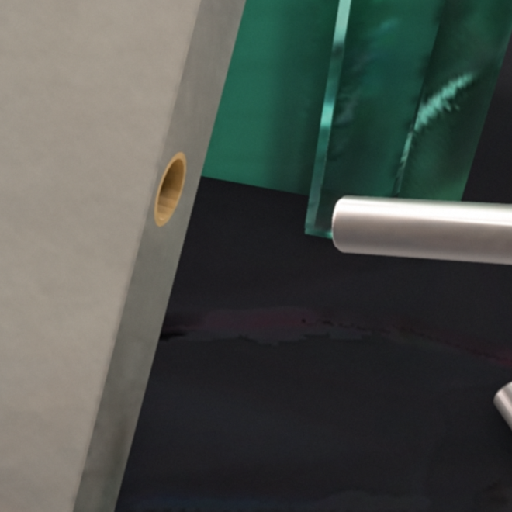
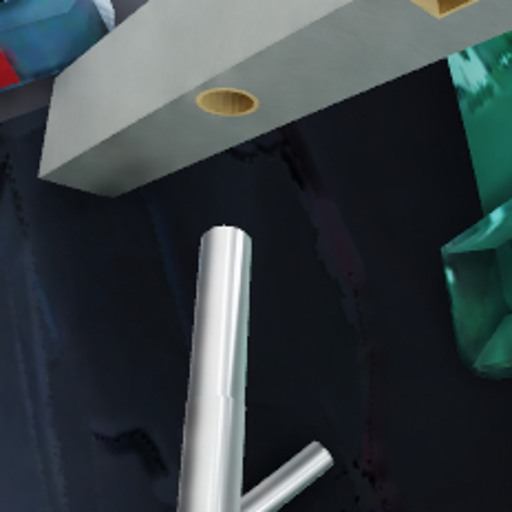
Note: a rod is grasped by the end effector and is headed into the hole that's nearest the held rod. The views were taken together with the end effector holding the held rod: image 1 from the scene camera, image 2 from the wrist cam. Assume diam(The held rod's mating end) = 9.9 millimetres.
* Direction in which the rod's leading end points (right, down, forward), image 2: [0.06, -0.81, 0.59]
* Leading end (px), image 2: [226, 237]
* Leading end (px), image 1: [339, 223]
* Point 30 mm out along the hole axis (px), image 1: [330, 238]
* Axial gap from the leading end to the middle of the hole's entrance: 31 mm
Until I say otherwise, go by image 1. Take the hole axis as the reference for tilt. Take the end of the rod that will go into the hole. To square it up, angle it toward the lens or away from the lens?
Toward the lens
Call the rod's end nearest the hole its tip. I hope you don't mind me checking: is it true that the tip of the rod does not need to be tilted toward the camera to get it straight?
No
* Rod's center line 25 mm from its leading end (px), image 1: [480, 232]
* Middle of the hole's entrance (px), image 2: [227, 102]
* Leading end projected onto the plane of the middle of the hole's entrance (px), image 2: [235, 98]
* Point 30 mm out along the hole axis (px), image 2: [217, 235]
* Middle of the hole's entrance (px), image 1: [170, 189]
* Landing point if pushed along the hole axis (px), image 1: [174, 173]
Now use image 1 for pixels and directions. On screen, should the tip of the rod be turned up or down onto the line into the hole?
up
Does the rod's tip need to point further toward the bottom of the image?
No
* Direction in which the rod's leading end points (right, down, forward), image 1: [-0.95, -0.06, 0.29]
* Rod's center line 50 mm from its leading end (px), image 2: [210, 487]
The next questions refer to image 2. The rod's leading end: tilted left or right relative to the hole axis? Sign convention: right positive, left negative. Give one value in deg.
0
